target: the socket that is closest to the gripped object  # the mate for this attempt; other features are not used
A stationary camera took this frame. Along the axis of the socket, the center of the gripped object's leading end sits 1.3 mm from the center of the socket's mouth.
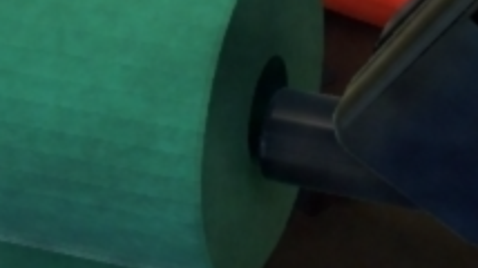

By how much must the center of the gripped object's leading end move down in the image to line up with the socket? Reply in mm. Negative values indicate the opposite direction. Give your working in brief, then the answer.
Leading end at (273, 133), socket at (268, 111)
Gap along the axis ≈ 1.3 mm
Pushed straight in, it lands at (261, 131)
Its miss has a component of 20.3 px down in the image
Scale that way ≈ 9.5 px/mm
Offset = 20.3 / 9.5 = 2.1 mm
Final answer: -2.1

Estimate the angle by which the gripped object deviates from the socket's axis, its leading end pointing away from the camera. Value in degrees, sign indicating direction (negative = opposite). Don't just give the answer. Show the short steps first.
Leading end at (273, 133)
10 mm back along its center line: (364, 151)
If it were straight, that would be at (364, 149)
The difference has a component of 0.4 px away from the camera
At about 2.27 px/mm, that's 0.4 / 2.27 = 0.2 mm
Its rear end leans asin(0.2 / 10) = 1° that way, so its leading end points towards the camera
Final answer: -1

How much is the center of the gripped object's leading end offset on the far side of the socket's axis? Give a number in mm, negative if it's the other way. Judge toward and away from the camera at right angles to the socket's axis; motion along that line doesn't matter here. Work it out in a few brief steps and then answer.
Leading end at (273, 133), socket at (268, 111)
Gap along the axis ≈ 1.3 mm
Pushed straight in, it lands at (261, 131)
Its miss has a component of 3.9 px towards the camera
Scale that way ≈ 2.89 px/mm
Offset = 3.9 / 2.89 = 1.3 mm
Final answer: -1.3

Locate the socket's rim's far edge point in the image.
(285, 115)

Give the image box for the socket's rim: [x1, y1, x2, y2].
[248, 54, 287, 168]

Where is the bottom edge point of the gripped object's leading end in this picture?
(264, 180)

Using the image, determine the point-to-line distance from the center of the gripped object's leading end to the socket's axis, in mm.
2.5 mm
